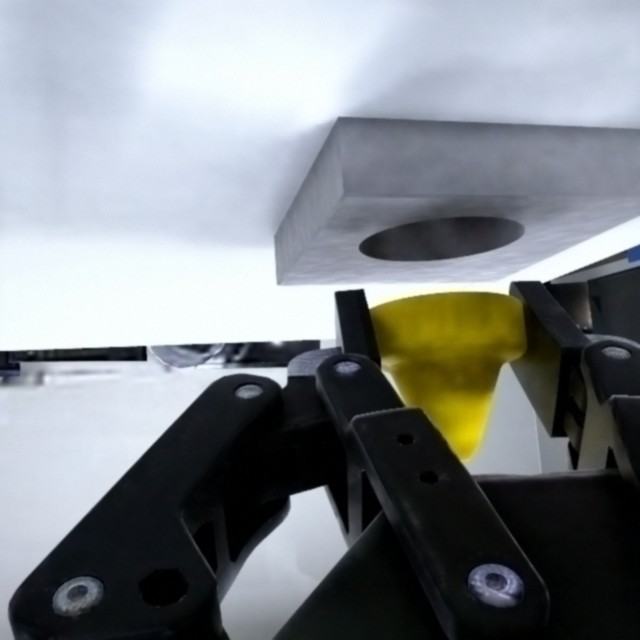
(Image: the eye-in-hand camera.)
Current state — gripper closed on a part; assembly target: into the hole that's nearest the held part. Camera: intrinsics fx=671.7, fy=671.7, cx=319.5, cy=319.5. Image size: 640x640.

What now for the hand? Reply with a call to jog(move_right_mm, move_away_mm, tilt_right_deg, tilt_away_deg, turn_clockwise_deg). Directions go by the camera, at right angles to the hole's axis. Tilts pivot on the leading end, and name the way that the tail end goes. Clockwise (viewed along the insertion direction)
jog(1.7, -0.3, 0, 5, 0)
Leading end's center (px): (439, 312)
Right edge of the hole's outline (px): (525, 232)
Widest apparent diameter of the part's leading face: 162 px
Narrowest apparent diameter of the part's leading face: 36 px
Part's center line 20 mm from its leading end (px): (447, 395)
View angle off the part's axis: 77°
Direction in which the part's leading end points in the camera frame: [-0.05, -0.97, 0.23]
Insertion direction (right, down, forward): [-0.06, -0.99, 0.15]
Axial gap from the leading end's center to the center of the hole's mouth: 17.4 mm
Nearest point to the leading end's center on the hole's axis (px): (446, 311)
